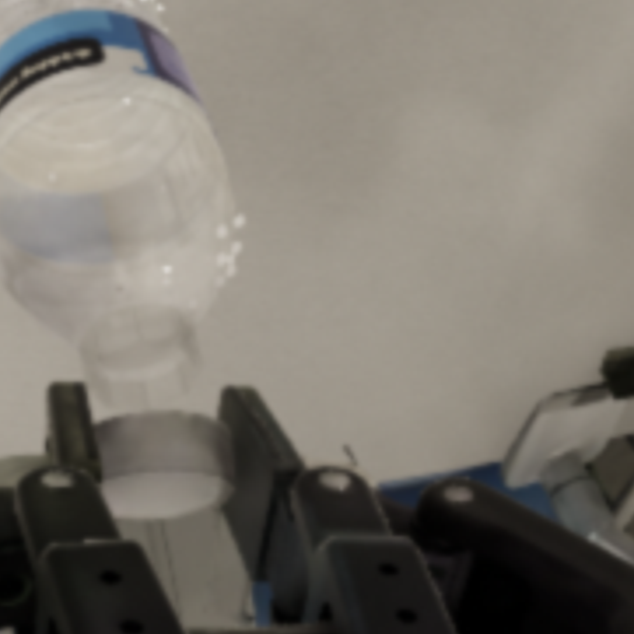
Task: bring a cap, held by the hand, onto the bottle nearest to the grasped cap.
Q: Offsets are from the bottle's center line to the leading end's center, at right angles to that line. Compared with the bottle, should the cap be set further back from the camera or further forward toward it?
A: Further back
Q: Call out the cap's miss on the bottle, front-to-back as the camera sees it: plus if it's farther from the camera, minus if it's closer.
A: -3.4 mm
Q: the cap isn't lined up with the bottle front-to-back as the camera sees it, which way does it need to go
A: back, away from the camera
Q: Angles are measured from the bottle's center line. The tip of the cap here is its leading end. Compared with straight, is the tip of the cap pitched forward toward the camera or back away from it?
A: The tip is pitched forward toward the camera.
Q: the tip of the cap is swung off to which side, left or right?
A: right
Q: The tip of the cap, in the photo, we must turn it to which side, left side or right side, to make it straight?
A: left
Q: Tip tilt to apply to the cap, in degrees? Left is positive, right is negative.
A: +8°
